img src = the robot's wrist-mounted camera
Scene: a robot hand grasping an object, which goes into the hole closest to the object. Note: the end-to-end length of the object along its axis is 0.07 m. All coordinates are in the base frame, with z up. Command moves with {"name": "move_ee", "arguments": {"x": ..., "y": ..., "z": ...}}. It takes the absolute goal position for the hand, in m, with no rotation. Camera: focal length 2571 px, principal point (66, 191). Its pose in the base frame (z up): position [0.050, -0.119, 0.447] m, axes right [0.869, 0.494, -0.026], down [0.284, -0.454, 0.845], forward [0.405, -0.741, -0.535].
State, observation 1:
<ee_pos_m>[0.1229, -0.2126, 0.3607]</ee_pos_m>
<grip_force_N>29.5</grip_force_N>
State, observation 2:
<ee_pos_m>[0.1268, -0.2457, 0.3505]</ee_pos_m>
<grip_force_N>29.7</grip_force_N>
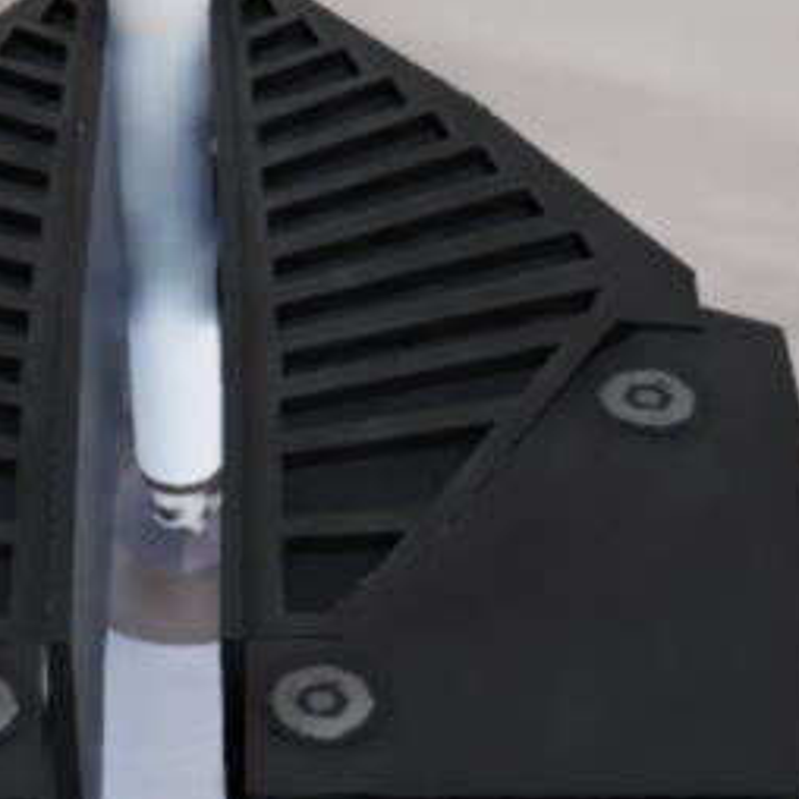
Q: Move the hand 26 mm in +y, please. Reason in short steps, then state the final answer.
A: Now at [0.1268, -0.2457, 0.3505]
Move by [0.0000, 0.0260, 0.0000]
x: 0.1268 + 0.0000 = 0.1268
y: -0.2457 + 0.0260 = -0.2197
z: 0.3505 + 0.0000 = 0.3505
Answer: {"name": "move_ee", "arguments": {"x": 0.1268, "y": -0.2197, "z": 0.3505}}

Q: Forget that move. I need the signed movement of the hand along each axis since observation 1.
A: [0.0039, -0.0331, -0.0102]

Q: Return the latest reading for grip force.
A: 29.7 N
